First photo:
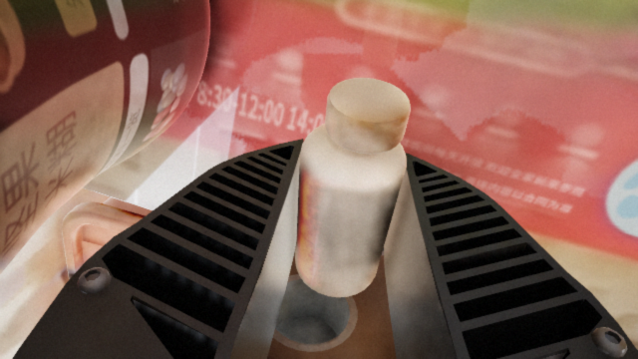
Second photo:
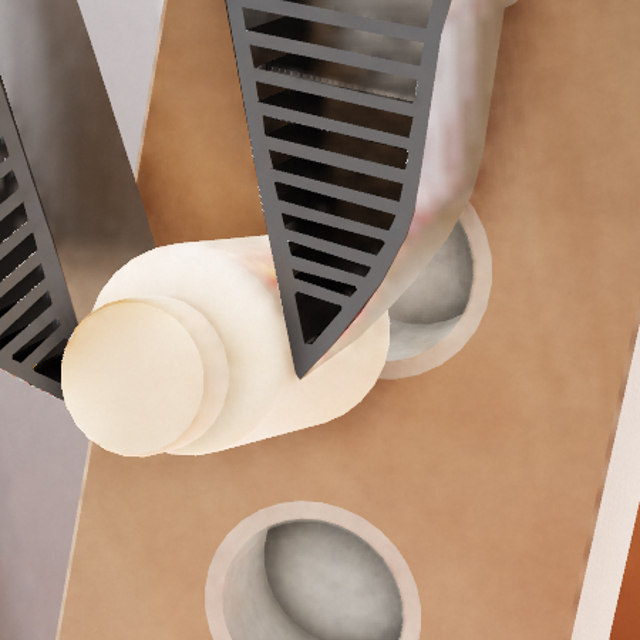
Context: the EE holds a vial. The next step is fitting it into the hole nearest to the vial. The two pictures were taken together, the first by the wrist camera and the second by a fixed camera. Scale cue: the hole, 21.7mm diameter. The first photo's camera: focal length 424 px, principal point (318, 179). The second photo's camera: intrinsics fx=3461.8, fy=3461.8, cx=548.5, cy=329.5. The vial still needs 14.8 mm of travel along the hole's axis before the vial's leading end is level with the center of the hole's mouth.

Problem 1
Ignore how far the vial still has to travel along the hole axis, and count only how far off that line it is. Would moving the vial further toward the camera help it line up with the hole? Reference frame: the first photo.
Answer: Yes
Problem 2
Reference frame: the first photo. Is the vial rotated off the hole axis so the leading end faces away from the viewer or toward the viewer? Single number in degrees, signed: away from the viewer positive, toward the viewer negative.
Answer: 11
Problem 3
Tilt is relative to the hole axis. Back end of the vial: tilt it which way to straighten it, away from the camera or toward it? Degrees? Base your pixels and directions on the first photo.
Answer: Away from the camera, 11°
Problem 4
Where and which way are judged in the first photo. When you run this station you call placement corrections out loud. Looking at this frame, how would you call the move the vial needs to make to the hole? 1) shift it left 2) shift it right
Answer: 1
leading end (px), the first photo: (335, 264)
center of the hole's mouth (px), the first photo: (309, 308)
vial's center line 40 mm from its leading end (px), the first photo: (356, 138)
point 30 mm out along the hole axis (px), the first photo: (321, 219)
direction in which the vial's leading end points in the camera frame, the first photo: [-0.07, 0.73, 0.68]
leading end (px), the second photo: (302, 328)
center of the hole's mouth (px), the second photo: (378, 265)
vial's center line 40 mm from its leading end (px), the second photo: (170, 355)
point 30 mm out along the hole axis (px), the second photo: (301, 335)
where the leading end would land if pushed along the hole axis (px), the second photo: (340, 295)
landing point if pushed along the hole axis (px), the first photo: (329, 304)
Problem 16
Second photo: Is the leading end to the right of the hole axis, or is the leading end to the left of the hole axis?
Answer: left
